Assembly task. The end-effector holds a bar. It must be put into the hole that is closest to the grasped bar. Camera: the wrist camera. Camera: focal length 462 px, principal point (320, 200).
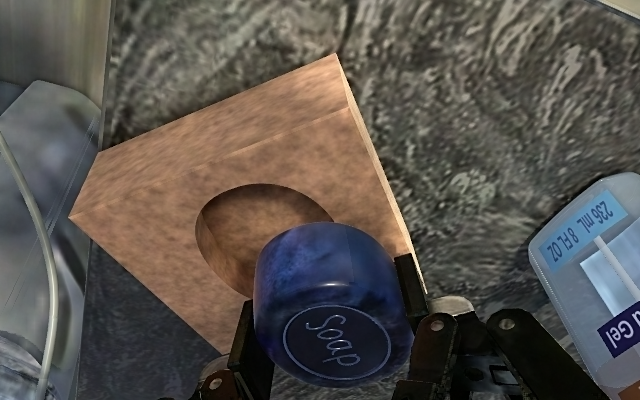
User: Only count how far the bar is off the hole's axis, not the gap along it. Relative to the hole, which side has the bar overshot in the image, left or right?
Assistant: Right
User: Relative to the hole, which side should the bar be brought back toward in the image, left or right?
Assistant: Left
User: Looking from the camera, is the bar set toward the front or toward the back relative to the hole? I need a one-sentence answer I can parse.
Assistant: It is set toward the back.
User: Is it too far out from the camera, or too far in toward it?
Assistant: Too far out from the camera, 4.9 mm.
